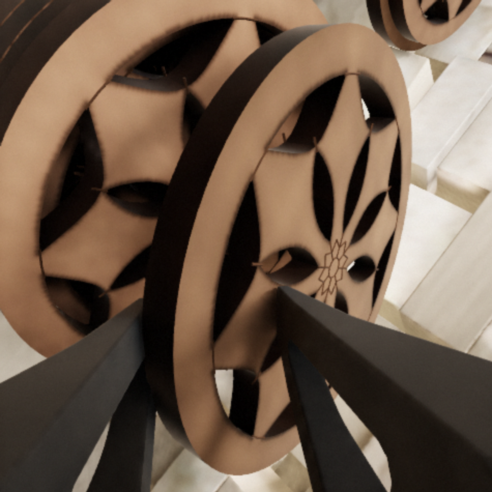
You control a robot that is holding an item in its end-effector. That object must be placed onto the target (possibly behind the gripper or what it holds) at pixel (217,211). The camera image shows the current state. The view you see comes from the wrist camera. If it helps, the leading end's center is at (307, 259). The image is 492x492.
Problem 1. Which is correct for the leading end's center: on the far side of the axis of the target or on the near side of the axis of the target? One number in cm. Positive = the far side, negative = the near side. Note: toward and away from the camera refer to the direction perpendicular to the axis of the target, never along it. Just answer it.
1.6
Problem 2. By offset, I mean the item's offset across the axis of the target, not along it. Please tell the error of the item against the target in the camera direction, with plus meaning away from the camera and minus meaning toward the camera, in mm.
+16 mm
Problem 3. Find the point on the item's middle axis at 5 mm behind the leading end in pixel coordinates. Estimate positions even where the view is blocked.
(321, 263)
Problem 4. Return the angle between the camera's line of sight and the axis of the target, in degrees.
52 degrees
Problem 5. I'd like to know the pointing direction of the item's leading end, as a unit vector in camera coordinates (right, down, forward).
[-0.81, -0.27, 0.53]
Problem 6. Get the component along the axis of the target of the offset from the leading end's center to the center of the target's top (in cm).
3.0 cm
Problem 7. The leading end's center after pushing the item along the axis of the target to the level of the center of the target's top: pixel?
(247, 217)
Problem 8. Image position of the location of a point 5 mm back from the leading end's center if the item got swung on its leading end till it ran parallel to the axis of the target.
(319, 267)
